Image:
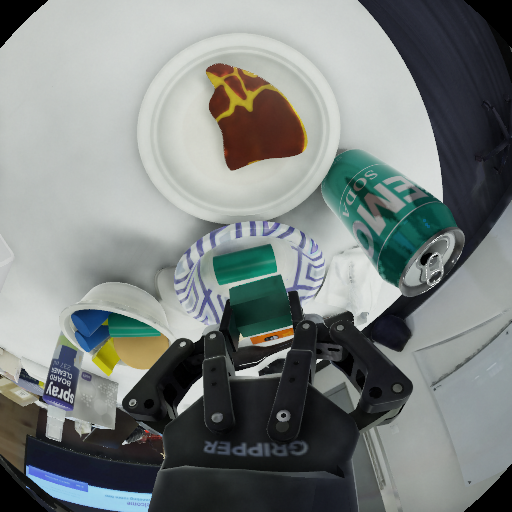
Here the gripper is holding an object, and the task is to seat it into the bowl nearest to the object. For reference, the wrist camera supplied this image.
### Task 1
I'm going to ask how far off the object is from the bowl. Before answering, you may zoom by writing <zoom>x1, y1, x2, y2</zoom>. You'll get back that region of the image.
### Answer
<zoom>110, 80, 390, 360</zoom>
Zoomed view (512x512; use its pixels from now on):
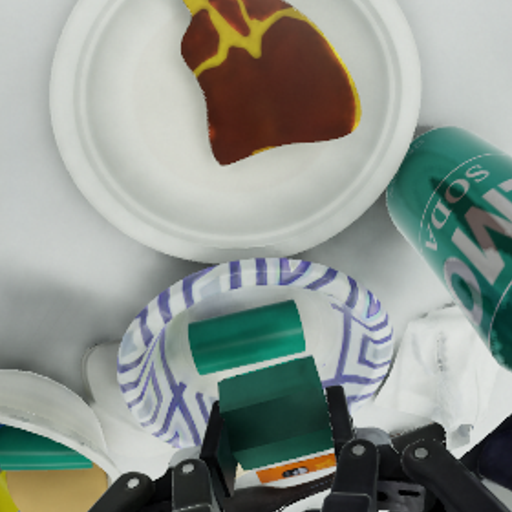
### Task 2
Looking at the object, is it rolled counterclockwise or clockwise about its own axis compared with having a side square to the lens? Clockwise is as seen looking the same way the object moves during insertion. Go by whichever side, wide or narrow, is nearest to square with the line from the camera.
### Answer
counterclockwise
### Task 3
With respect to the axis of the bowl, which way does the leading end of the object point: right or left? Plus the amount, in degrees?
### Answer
1 degree right
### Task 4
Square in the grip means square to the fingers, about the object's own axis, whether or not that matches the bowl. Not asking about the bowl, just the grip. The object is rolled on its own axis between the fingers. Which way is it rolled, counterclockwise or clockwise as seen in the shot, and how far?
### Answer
Counterclockwise, 4°
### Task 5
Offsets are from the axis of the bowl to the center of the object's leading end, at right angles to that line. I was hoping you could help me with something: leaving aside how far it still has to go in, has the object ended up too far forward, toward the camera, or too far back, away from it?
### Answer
forward
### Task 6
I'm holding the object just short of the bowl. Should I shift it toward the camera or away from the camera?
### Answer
I should shift it away from the camera.
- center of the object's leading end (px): (272, 377)
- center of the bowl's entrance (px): (261, 382)
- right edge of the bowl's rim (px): (376, 357)
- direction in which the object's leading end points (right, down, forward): [-0.14, -0.64, 0.75]
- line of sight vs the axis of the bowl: 50 degrees
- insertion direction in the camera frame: [-0.15, -0.65, 0.75]
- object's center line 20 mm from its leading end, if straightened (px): (279, 413)
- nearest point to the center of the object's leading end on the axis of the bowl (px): (268, 416)
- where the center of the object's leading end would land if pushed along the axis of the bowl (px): (264, 343)
